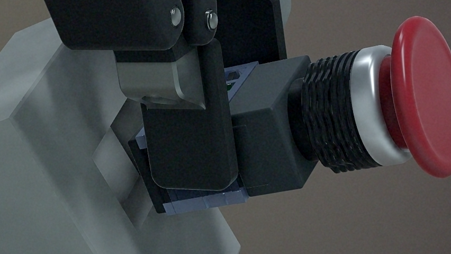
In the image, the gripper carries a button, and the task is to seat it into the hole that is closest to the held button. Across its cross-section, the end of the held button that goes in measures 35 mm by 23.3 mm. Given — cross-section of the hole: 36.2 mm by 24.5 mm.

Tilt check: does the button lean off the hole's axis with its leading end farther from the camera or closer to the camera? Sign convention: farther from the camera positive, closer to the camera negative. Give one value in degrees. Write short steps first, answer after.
If it were straight, the button would be seen about 62° from end-on
It's seen about 61° from end-on
Its tail end leans 62 - 61 = 1° closer to the camera, so its leading end points farther from the camera
So: 1
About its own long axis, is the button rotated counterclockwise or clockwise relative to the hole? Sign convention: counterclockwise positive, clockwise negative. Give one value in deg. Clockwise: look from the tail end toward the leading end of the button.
-3
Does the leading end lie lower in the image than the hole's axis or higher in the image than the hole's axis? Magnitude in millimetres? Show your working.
Leading end at x=165, y=146, hole at x=135, y=159
Gap along the axis ≈ 9.9 mm
Pushed straight in, it lands at x=134, y=158
Its miss has a component of 1.6 px up in the image
Scale that way ≈ 3.76 px/mm
Offset = 1.6 / 3.76 = 0.4 mm
So: 0.4 mm higher
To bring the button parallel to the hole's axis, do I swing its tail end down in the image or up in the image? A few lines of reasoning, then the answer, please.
Leading end at x=165, y=146
50 mm back along its center line: x=338, y=114
If it were straight, that would be at x=331, y=85
The difference has a component of 29.6 px down in the image
At about 4.01 px/mm, that's 29.6 / 4.01 = 7.4 mm
Its tail end leans asin(7.4 / 50) = 9° that way, so its leading end points up in the image
So: up
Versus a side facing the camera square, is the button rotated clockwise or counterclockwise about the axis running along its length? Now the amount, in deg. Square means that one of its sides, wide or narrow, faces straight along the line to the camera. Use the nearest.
23° counterclockwise
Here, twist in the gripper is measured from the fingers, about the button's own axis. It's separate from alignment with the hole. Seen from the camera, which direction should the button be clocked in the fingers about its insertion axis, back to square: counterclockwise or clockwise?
clockwise
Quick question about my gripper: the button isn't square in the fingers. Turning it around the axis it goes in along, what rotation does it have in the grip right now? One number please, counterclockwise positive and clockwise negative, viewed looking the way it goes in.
8°
